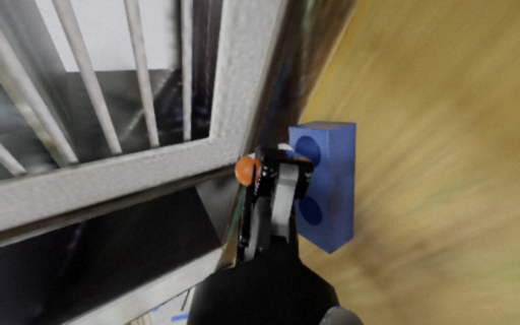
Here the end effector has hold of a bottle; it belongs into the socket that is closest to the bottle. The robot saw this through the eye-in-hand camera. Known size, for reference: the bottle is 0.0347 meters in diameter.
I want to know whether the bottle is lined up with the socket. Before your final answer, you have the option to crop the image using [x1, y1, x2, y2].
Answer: [180, 90, 330, 240]
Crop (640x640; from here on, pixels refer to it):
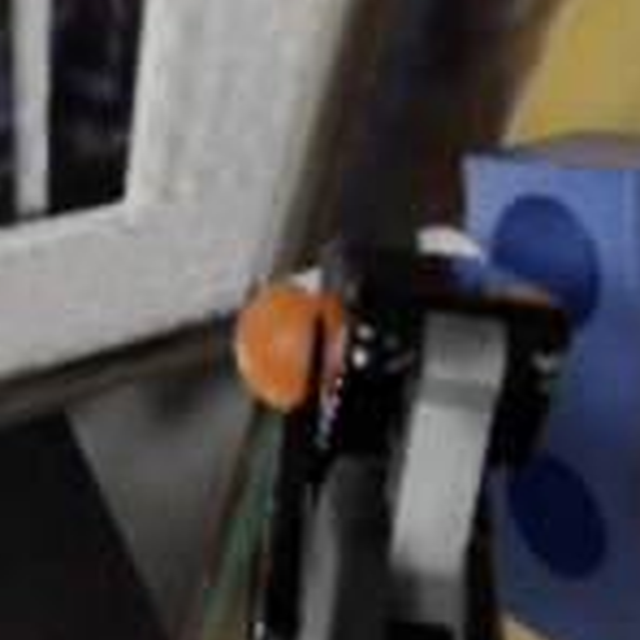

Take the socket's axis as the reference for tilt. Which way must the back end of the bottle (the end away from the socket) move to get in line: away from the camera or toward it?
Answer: Away from the camera

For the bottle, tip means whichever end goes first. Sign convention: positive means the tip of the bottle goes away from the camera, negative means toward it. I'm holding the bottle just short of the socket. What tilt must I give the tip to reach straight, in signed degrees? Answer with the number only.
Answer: -3

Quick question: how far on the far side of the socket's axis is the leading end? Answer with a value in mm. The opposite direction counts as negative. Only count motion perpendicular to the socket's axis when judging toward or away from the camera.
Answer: 4.1

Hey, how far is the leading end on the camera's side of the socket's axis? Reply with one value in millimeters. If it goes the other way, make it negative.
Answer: -4.1
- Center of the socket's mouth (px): (542, 267)
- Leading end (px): (452, 295)
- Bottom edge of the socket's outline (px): (565, 338)
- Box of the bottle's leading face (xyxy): [407, 227, 503, 363]
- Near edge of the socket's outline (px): (595, 250)
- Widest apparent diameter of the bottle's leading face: 140 px
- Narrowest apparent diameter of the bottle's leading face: 90 px
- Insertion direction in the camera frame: [0.83, -0.25, 0.50]
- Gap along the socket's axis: 27.7 mm
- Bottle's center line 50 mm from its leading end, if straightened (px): (279, 351)
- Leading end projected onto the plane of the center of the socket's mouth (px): (532, 269)
